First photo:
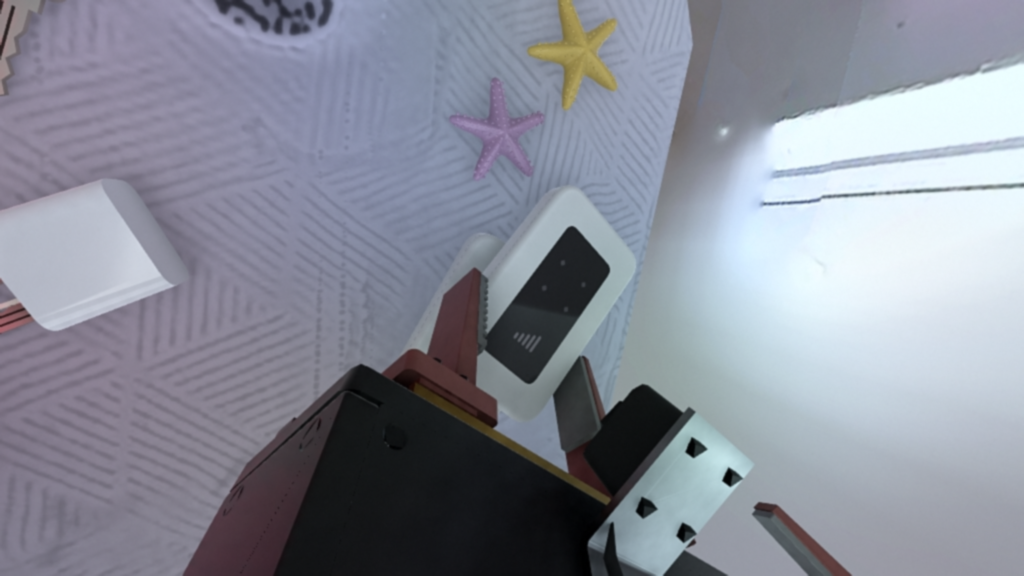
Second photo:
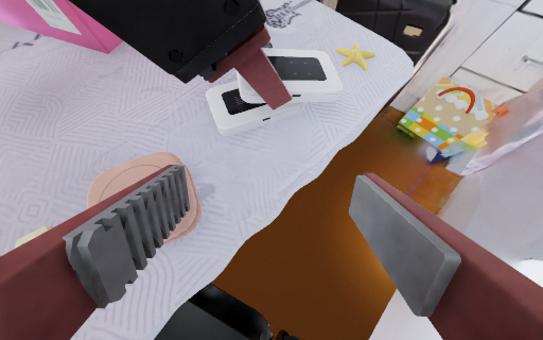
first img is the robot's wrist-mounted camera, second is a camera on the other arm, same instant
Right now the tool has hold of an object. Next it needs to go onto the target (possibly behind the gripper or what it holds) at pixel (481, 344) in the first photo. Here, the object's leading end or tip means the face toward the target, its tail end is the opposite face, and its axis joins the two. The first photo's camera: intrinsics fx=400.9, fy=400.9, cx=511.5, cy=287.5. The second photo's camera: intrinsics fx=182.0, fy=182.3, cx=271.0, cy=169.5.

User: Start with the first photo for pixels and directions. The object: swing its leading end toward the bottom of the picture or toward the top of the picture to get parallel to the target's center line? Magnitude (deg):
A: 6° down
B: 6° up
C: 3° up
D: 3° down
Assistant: B

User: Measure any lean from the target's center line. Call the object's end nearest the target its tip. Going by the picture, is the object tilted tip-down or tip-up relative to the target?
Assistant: tip-down

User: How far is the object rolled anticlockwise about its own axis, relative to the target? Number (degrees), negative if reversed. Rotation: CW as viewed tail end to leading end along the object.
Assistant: -12

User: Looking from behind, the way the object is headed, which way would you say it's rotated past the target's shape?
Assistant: Clockwise.

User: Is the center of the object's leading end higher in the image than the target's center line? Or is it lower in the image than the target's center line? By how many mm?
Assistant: 22.6 mm higher

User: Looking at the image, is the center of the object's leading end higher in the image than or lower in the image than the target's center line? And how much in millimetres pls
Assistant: 22.6 mm higher

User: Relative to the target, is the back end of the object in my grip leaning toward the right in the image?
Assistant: Yes

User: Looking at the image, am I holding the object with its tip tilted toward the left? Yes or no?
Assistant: Yes
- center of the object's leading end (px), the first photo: [534, 300]
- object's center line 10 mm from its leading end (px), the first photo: [546, 303]
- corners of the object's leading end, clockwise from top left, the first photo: [554, 180], [623, 262], [515, 419], [420, 349]
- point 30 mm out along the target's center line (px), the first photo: [502, 367]
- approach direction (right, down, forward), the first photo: [-0.36, -0.19, 0.91]
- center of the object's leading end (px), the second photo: [286, 81]
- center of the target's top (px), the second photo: [255, 95]
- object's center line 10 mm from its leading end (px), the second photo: [289, 72]
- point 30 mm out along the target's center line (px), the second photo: [253, 68]
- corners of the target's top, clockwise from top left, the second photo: [203, 88], [285, 65], [309, 101], [218, 130]
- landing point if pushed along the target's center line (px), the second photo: [285, 91]
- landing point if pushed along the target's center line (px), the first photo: [524, 294]
